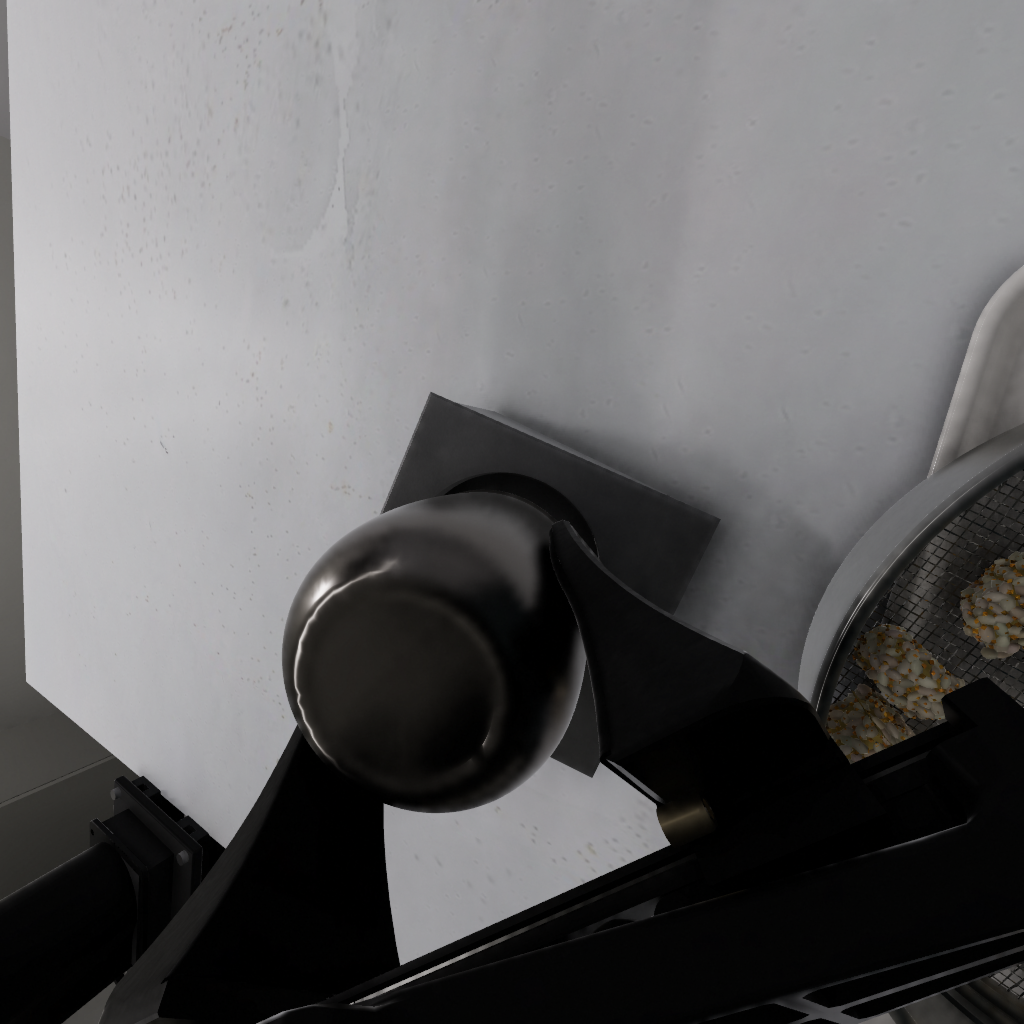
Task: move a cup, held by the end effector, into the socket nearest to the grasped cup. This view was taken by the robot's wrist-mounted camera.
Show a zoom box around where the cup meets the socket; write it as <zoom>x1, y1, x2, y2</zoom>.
<zoom>280, 320, 730, 770</zoom>
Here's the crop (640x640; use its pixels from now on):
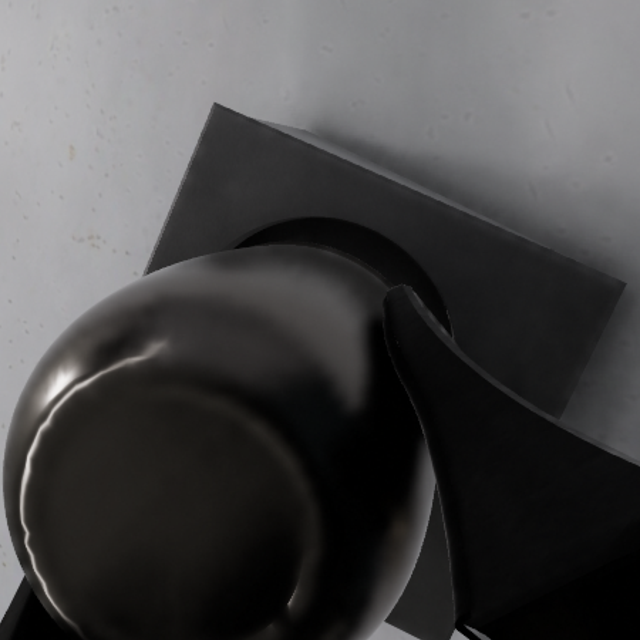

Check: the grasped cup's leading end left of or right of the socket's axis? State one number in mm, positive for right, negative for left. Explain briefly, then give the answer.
Leading end at (294, 379), socket at (311, 359)
Gap along the axis ≈ 6.1 mm
Pushed straight in, it lands at (298, 374)
Its miss has a component of 13.1 px left
Scale that way ≈ 3.81 px/mm
Offset = 13.1 / 3.81 = 3.4 mm
So: -3.4

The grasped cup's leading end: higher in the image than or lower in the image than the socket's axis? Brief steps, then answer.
Leading end at (294, 379), socket at (311, 359)
Gap along the axis ≈ 6.1 mm
Pushed straight in, it lands at (298, 374)
Its miss has a component of 15.3 px down in the image
Scale that way ≈ 3.81 px/mm
Offset = 15.3 / 3.81 = 4.0 mm
So: lower

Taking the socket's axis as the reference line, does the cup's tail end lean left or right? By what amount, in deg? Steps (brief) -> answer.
Leading end at (294, 379)
50 mm back along its center line: (227, 464)
If it were straight, that would be at (246, 441)
The difference has a component of 20.5 px left
At about 5.48 px/mm, that's 20.5 / 5.48 = 3.7 mm
Its tail end leans asin(3.7 / 50) = 4° that way, so its leading end points right
So: left, 4°

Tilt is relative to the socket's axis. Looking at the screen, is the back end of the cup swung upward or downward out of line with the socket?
downward

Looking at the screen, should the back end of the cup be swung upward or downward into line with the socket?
upward
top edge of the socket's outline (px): (311, 216)
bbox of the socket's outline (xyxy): [175, 217, 455, 497]
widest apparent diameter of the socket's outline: 285 px
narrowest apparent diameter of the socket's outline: 276 px
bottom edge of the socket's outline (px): (312, 498)
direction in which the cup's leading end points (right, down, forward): [0.19, -0.15, 0.97]
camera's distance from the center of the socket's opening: 17.6 cm
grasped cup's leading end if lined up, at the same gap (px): (308, 363)
